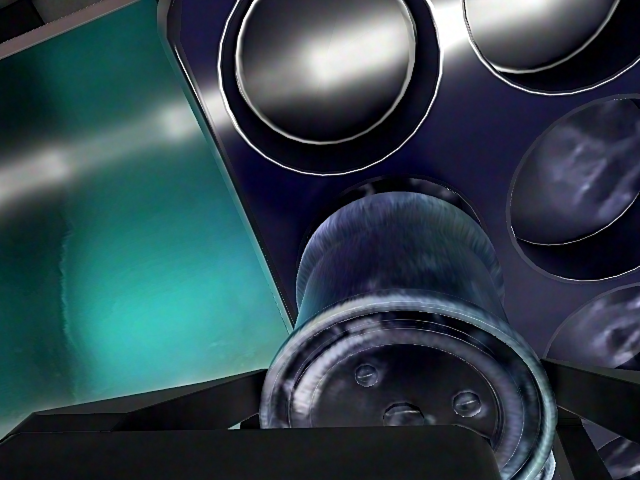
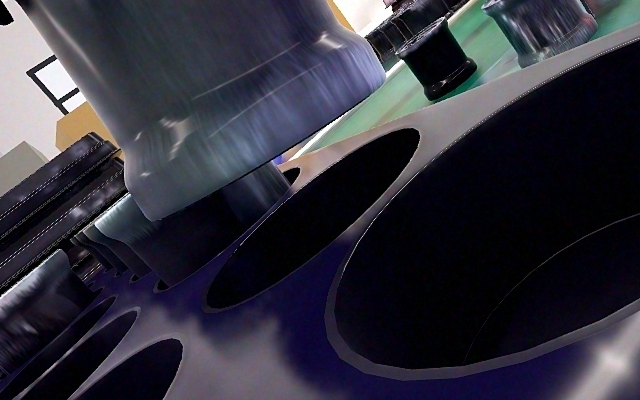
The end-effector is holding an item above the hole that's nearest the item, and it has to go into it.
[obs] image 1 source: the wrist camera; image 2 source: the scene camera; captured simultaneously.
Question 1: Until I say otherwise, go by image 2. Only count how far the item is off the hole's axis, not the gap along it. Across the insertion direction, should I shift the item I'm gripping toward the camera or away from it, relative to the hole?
I should shift it away from the camera.
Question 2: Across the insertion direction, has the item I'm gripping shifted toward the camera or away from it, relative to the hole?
It has shifted toward the camera.
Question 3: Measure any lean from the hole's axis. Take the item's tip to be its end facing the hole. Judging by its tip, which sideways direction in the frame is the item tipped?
Left
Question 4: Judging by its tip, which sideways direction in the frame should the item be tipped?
Right
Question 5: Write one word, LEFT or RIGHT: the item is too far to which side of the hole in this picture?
RIGHT
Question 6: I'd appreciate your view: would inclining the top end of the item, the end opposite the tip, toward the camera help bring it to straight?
Yes
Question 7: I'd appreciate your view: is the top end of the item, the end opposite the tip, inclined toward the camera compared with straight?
No
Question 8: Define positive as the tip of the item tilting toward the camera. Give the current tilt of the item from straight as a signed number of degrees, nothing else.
2
